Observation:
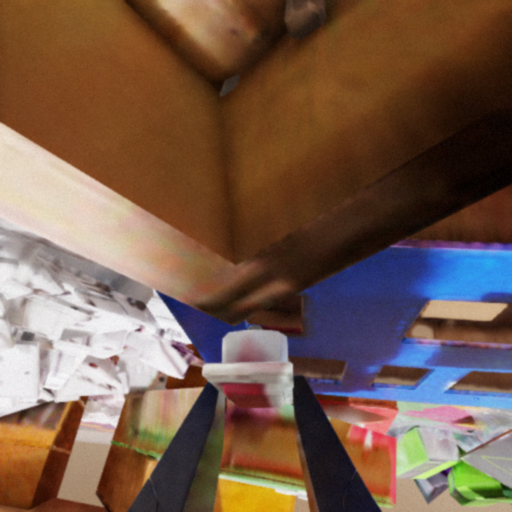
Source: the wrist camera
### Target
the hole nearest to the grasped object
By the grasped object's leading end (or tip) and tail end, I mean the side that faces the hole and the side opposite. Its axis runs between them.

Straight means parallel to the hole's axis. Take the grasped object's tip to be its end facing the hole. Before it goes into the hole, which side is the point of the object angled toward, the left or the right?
It's angled toward the left.
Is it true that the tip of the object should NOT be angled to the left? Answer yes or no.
yes
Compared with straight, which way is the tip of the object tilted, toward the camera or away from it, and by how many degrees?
Toward the camera, 2°
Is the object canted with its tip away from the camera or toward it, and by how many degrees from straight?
Tip toward the camera, 2°
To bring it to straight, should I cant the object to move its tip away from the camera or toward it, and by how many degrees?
Tip away from the camera, 2°
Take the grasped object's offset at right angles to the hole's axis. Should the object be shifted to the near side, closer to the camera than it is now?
Yes
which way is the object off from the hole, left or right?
left
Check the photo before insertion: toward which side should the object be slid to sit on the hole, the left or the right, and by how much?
The right, 4.4 mm
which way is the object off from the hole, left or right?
left
